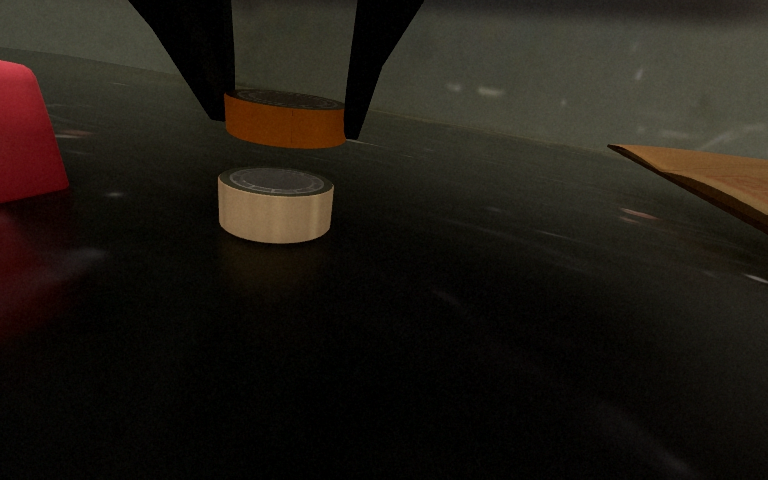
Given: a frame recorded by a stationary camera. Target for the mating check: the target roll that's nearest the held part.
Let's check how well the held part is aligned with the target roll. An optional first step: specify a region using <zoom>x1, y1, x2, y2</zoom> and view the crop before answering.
<zoom>160, 30, 430, 300</zoom>
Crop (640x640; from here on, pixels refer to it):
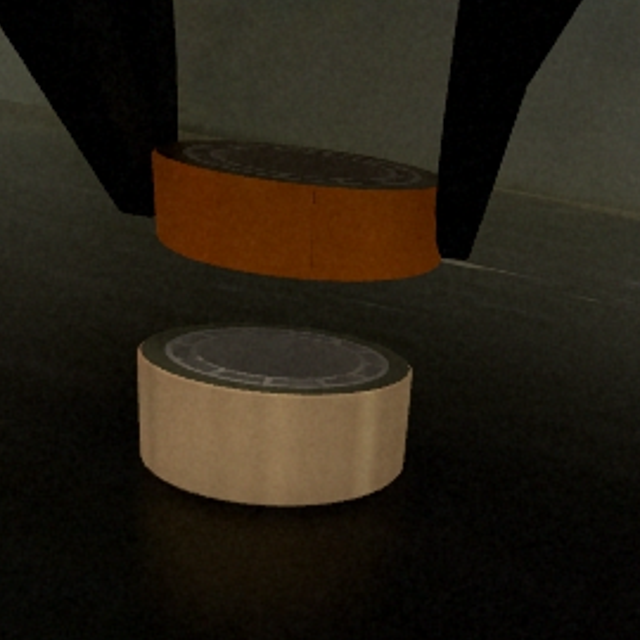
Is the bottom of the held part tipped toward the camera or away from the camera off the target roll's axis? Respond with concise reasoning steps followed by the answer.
If it were straight, the held part would be seen about 82° from end-on
It's seen about 78° from end-on
Its top leans 82 - 78 = 4° toward the camera, so its bottom points away from the camera
Final answer: Away
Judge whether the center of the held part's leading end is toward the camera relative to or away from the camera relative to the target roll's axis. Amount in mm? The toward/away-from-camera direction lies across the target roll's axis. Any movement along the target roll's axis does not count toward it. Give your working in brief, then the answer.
Bottom at (305, 245), target roll at (281, 354)
Gap along the axis ≈ 17.1 mm
Pushed straight on, it lands at (300, 352)
Its miss has a component of 4.2 px away from the camera
Scale that way ≈ 1.62 px/mm
Offset = 4.2 / 1.62 = 2.6 mm
Final answer: Away, 2.6 mm
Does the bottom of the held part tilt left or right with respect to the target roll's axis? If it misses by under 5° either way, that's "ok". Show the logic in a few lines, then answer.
Bottom at (305, 245)
10 mm back along its center line: (306, 178)
If it were straight, that would be at (308, 178)
The difference has a component of 1.9 px left
At about 6.86 px/mm, that's 1.9 / 6.86 = 0.3 mm
Its top leans asin(0.3 / 10) = 2° that way, so its bottom points right
Final answer: ok
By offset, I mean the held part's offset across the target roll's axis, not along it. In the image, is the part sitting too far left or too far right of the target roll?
Right
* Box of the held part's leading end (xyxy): [157, 216, 441, 281]
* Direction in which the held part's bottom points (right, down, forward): [-0.14, 0.88, 0.45]
